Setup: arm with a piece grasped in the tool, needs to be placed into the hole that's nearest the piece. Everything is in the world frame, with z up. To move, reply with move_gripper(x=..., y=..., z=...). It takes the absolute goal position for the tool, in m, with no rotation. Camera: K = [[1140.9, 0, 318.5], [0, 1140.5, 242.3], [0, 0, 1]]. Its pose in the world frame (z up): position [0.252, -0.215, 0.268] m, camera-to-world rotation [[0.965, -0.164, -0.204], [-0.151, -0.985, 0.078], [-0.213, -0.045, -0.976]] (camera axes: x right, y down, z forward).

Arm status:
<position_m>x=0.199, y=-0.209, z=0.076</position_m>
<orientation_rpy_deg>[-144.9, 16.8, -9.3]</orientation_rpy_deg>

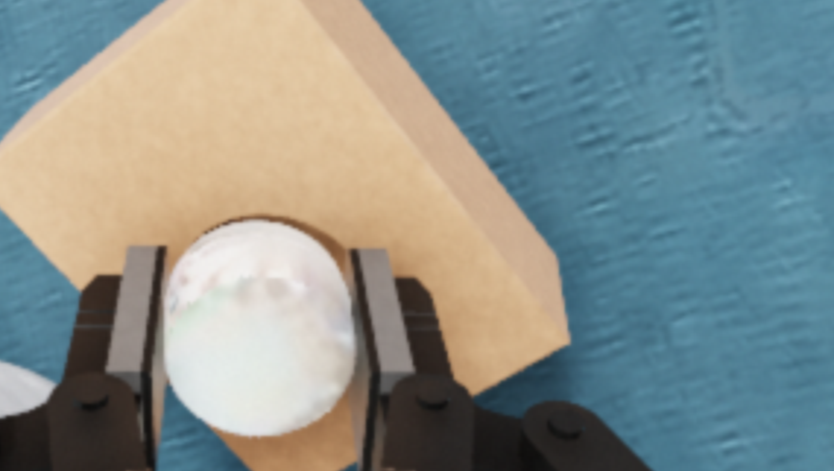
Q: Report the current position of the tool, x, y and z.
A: x=0.199, y=-0.209, z=0.076
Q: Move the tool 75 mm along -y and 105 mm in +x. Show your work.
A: Now at x=0.199, y=-0.209, z=0.076
Move by x=0.105, y=-0.075, z=0.000
x: 0.199 + 0.105 = 0.304
y: -0.209 - 0.075 = -0.284
z: 0.076 + 0.000 = 0.076
Final answer: move_gripper(x=0.304, y=-0.284, z=0.076)
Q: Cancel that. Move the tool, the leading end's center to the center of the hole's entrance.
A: move_gripper(x=0.197, y=-0.210, z=0.060)
